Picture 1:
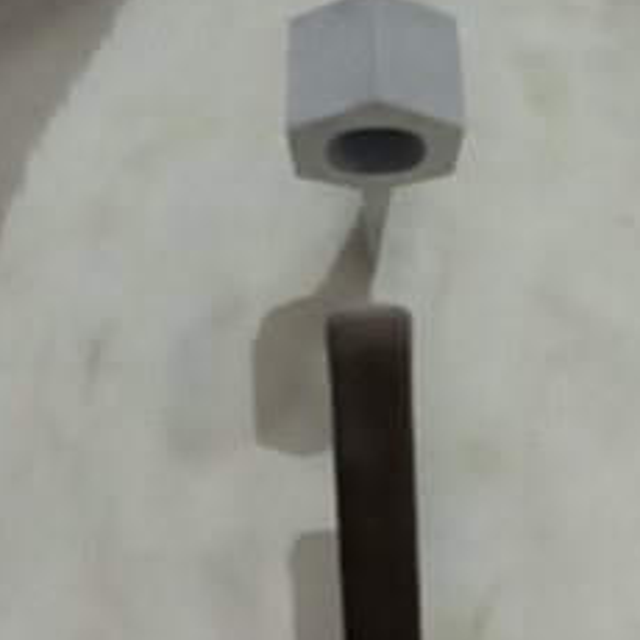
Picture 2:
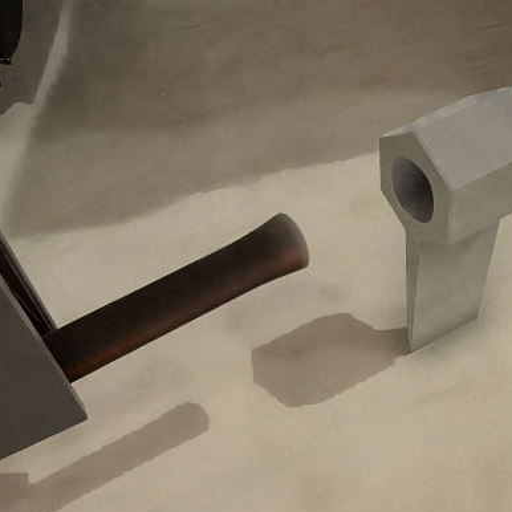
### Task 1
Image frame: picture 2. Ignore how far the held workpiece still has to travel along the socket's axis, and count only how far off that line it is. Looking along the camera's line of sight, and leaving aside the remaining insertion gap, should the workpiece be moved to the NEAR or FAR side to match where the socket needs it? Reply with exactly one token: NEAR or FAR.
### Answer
NEAR

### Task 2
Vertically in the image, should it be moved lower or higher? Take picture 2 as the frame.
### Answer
Lower

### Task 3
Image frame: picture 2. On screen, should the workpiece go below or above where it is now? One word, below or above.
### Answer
below

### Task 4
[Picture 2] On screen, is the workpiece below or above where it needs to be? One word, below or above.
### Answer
above
